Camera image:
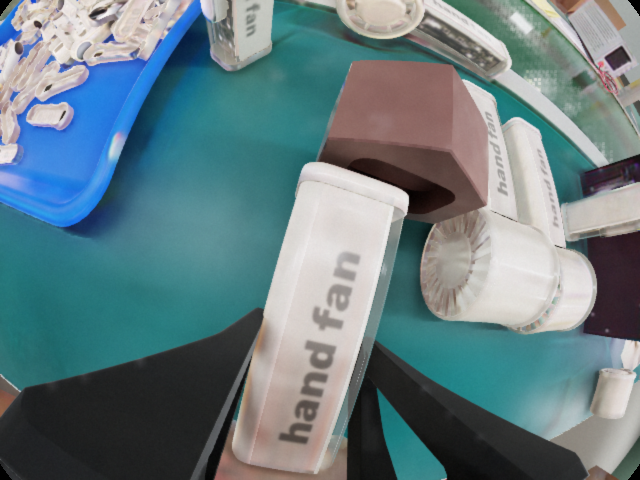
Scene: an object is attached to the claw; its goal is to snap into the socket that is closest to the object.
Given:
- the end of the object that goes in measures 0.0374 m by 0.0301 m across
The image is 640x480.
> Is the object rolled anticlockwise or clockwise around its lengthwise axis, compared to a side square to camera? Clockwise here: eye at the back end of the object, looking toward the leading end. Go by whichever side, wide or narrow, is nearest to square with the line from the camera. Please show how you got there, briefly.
Across its leading end, its midline runs from [301, 172] to [398, 204]
Square to the camera, that would run from [301, 176] to [401, 202]
So it's rolled about 11° clockwise
Answer: clockwise
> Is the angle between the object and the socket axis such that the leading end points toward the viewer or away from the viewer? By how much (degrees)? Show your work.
If it were straight, the object would be seen about 67° from end-on
It's seen about 68° from end-on
Its back end leans 68 - 67 = 1° away from the viewer, so its leading end points toward the viewer
Answer: toward, 1°
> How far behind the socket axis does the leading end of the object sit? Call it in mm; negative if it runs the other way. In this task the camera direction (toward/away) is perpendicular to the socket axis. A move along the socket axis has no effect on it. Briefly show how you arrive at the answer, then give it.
Leading end at [351, 188], socket at [395, 190]
Gap along the axis ≈ 2.3 mm
Pushed straight in, it lands at [353, 183]
Its miss has a component of 2.4 px away from the viewer
Scale that way ≈ 1.15 px/mm
Offset = 2.4 / 1.15 = 2.1 mm
Answer: 2.1
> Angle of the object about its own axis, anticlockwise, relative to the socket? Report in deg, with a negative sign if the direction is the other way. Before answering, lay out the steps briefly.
Across its leading end, its midline runs from [301, 172] to [398, 204]
Matched to the socket, that would run from [301, 172] to [398, 205]
So it's rolled about 1° anticlockwise
Answer: 1
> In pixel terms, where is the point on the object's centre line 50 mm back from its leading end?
[315, 328]
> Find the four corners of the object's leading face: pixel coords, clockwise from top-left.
[306, 154], [418, 193], [383, 213], [297, 186]
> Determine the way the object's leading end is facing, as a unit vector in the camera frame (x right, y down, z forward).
[0.26, -0.95, 0.16]
